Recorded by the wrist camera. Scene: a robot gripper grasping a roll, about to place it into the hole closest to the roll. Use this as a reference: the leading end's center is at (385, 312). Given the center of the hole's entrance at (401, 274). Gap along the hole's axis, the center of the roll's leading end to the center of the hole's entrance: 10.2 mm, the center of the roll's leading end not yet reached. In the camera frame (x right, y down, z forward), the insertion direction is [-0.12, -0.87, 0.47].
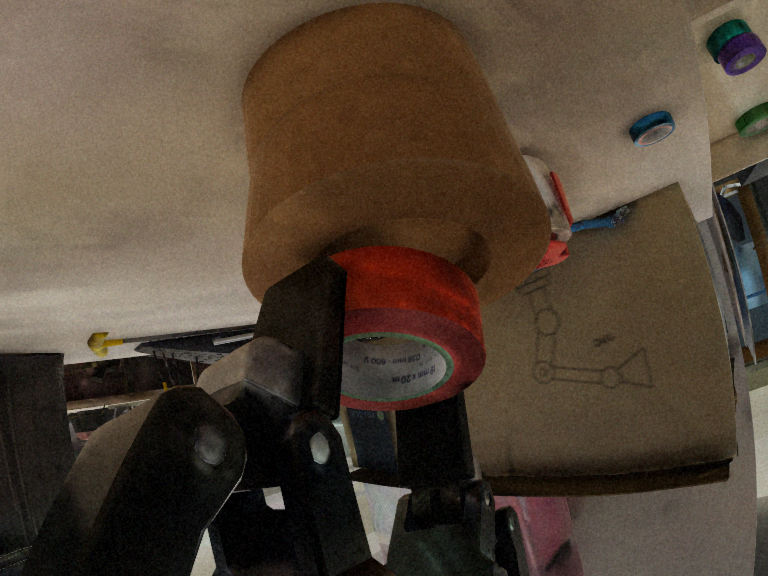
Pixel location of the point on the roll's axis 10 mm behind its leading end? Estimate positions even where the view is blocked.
(385, 342)
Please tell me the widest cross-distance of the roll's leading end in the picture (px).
186
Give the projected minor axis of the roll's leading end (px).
117
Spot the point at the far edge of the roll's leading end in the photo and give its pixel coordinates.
(392, 361)
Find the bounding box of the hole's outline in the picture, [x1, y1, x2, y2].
[308, 218, 491, 314]
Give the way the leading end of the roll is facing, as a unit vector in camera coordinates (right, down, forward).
[-0.01, -0.75, 0.66]
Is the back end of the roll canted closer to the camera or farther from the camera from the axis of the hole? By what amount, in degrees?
14° closer
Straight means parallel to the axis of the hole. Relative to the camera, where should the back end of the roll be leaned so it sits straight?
Away from the camera
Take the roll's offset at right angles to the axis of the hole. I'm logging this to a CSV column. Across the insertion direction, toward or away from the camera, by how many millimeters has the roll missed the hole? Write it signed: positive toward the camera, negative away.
-1.9
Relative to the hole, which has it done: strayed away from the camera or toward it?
away
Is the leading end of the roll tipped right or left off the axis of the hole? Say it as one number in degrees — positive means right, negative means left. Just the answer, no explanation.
5
